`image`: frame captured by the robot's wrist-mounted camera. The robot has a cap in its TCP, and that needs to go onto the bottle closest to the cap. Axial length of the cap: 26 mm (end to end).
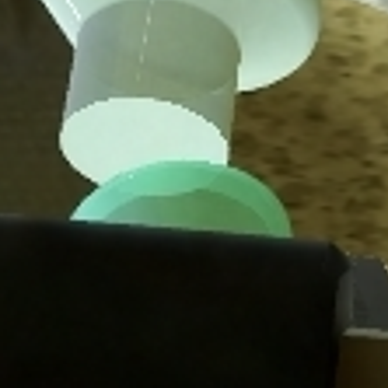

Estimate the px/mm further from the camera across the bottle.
5.5

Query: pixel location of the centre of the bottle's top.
(143, 148)

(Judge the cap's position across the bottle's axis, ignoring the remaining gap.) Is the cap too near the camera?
Yes

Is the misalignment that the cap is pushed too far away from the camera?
No

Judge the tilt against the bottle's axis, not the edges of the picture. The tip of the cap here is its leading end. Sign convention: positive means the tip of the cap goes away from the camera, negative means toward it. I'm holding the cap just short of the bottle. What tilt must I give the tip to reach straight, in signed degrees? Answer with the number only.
-16

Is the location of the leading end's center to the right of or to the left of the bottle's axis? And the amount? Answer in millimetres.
4.6 mm right

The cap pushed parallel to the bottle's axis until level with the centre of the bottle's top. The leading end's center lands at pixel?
(190, 137)

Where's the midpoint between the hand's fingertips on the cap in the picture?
(178, 342)

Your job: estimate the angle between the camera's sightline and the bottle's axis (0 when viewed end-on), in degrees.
55

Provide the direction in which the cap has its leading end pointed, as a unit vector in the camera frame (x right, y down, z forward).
[0.03, -0.69, 0.73]

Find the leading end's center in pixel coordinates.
(175, 245)

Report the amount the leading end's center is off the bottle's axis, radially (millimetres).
5.5
